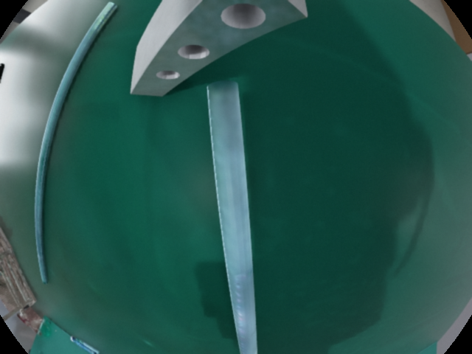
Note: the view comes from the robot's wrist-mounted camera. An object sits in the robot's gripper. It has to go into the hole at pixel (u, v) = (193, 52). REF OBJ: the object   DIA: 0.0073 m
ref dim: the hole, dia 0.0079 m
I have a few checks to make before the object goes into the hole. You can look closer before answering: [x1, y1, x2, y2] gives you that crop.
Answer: [90, 0, 340, 250]
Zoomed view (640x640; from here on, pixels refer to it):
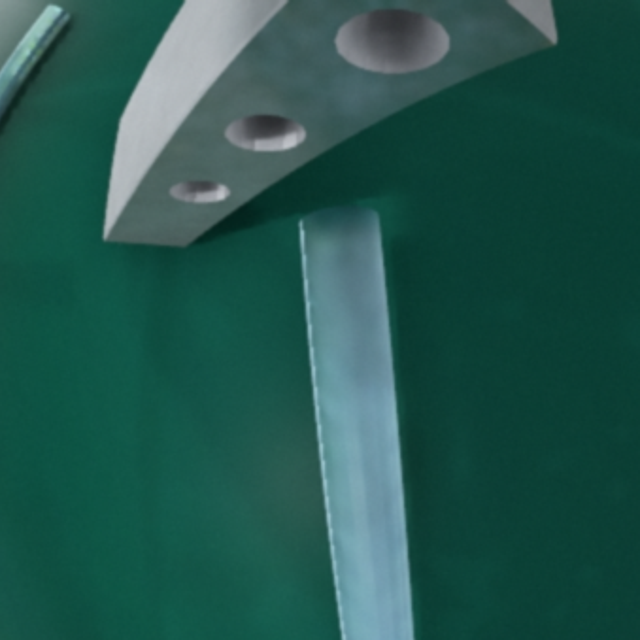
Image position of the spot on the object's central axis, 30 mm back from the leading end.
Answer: x=367, y=533
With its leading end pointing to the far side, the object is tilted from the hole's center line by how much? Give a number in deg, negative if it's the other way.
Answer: 1
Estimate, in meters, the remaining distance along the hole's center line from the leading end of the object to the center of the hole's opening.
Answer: 0.0095 m
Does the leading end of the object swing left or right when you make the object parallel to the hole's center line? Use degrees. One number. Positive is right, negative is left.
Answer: 6
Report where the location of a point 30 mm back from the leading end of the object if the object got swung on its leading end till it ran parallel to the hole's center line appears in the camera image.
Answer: x=334, y=534
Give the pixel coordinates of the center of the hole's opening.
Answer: x=265, y=134
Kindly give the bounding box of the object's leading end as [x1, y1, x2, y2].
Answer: [300, 206, 378, 231]
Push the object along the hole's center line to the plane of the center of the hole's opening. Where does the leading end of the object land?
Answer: x=342, y=133
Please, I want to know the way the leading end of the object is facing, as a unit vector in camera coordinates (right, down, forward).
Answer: [-0.09, -0.98, -0.15]
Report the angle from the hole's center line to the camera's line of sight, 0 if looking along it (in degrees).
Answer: 62 degrees
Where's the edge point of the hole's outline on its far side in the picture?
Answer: x=267, y=151
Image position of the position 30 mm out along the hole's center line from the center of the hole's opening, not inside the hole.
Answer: x=253, y=435
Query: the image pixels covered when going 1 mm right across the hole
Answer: 10.1
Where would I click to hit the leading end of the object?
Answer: x=339, y=219
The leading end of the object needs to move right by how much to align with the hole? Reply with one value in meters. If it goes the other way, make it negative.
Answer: -0.0076
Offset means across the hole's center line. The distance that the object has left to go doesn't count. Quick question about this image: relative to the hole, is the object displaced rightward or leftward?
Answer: It's displaced rightward.
